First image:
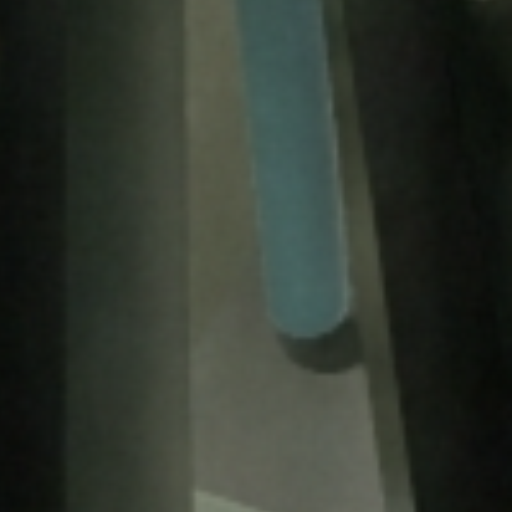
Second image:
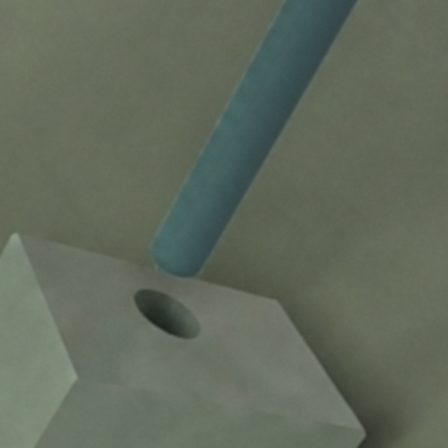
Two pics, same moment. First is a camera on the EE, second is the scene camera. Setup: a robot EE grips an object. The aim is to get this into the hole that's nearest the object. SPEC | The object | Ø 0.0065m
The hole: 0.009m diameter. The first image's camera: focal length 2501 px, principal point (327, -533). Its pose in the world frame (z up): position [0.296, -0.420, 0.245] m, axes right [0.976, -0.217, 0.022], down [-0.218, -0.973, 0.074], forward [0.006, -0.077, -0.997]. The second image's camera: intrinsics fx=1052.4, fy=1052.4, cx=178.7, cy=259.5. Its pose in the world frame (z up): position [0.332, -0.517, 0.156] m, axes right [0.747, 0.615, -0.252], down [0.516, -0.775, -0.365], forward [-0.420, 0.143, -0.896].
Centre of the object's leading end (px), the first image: (308, 307)
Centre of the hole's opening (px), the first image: (330, 326)
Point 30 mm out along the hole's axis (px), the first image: (311, 85)
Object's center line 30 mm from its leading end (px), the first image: (286, 81)
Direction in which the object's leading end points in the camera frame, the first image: [0.05, 0.77, 0.64]
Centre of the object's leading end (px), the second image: (171, 265)
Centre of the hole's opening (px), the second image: (167, 313)
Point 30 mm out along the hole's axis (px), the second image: (303, 100)
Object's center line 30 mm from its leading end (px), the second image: (300, 37)
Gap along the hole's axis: 6 mm
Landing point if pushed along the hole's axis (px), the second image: (146, 306)
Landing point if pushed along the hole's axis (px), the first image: (311, 353)

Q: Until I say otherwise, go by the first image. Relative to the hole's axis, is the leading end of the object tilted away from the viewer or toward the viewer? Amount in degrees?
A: Away, 4°

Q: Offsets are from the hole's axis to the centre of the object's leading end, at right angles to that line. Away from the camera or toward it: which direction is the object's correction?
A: Away from the camera.

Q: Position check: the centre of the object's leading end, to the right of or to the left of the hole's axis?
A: Left

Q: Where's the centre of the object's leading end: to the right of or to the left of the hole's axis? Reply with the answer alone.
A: Left

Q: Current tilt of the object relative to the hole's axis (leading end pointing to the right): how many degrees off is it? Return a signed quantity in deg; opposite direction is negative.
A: 0

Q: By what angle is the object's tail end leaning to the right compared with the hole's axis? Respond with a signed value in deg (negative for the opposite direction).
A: 0
